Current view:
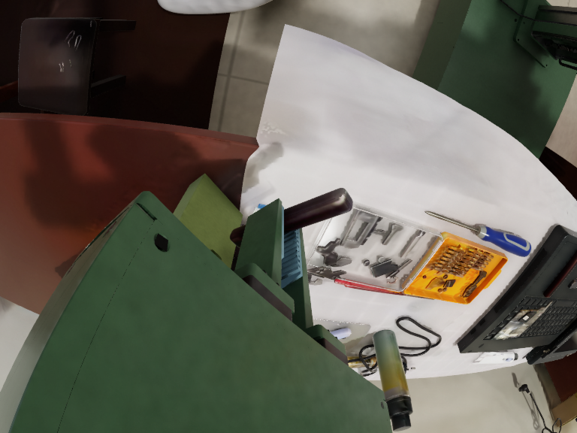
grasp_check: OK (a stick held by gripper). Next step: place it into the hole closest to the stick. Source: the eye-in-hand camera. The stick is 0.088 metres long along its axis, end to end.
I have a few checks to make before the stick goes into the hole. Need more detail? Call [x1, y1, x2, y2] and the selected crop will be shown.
[160, 200, 260, 300]
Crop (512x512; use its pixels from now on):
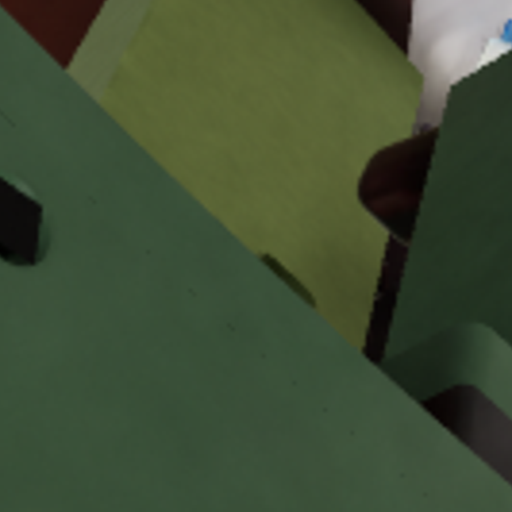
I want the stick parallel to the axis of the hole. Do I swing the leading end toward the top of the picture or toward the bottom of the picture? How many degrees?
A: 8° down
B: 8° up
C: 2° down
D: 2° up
A
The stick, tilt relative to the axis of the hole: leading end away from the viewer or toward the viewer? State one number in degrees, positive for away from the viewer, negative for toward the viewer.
14
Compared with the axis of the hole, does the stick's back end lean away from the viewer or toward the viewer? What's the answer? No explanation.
Toward
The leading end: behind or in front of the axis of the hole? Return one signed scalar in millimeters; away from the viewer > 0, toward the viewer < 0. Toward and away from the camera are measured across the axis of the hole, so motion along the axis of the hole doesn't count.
7.4
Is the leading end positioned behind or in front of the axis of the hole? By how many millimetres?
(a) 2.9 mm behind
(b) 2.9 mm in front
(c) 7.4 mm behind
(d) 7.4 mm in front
c
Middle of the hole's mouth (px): [283, 301]
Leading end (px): [383, 202]
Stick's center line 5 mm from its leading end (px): [408, 193]
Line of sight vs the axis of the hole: 55°
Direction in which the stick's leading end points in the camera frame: [-0.79, 0.29, 0.53]
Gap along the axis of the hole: 17.5 mm
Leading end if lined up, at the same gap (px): [377, 248]
